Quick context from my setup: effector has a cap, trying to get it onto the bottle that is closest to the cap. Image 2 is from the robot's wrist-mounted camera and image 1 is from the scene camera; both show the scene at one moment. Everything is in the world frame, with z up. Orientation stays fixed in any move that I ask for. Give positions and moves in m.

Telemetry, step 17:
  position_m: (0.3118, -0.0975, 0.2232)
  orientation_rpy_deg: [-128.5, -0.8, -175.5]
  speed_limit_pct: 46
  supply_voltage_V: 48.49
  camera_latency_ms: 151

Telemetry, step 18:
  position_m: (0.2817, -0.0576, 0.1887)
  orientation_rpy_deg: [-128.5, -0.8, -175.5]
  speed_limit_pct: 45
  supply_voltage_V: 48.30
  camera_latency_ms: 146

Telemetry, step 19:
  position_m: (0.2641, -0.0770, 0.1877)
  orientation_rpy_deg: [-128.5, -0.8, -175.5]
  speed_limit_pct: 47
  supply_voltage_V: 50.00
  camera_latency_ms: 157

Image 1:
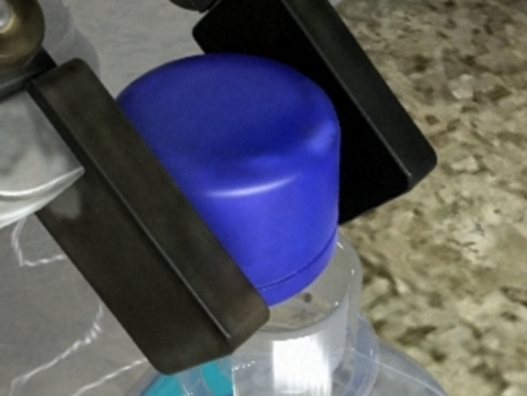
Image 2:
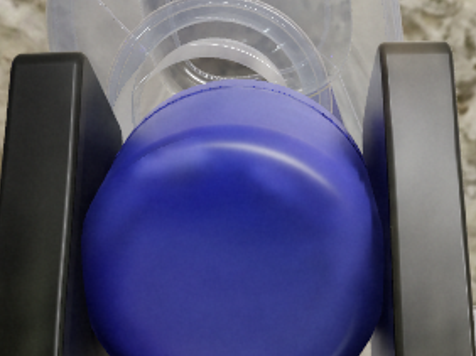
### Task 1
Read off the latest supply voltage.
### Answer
50.00 V
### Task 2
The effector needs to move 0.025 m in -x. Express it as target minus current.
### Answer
(-0.0250, 0.0000, 0.0000)
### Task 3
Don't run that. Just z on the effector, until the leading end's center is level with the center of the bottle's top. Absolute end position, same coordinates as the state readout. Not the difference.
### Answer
(0.2641, -0.0770, 0.1797)
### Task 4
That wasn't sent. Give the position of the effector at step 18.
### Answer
(0.2817, -0.0576, 0.1887)
